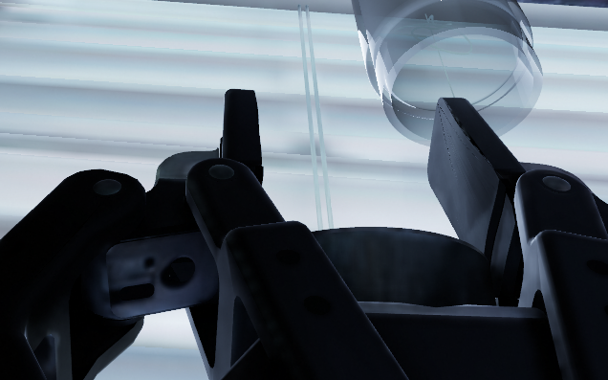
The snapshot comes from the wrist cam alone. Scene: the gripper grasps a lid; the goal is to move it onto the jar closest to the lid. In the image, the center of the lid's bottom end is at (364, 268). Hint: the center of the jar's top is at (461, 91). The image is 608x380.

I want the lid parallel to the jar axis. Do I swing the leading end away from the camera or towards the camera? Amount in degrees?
Away, 19°

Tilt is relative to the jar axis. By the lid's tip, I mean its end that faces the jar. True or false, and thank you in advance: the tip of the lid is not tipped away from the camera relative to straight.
True

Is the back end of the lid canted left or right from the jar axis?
Left

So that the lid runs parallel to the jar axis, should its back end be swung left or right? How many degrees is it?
Right, 7°

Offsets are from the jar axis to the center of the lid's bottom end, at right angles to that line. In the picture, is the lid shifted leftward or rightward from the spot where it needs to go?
It's shifted leftward.

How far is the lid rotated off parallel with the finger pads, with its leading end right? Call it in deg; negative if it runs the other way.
1

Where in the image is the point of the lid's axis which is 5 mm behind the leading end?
(366, 296)

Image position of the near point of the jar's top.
(449, 29)

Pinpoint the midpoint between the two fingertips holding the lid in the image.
(340, 134)

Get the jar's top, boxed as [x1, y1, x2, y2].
[382, 26, 543, 149]

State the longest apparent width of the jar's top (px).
163 px

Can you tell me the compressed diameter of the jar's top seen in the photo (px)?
118 px

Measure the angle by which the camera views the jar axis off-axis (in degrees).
42°

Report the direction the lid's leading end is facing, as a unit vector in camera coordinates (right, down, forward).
[0.04, -0.81, 0.59]

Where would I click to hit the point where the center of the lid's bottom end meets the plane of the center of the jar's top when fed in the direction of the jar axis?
(338, 96)

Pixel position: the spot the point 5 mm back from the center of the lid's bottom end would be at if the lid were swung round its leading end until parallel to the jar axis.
(368, 291)
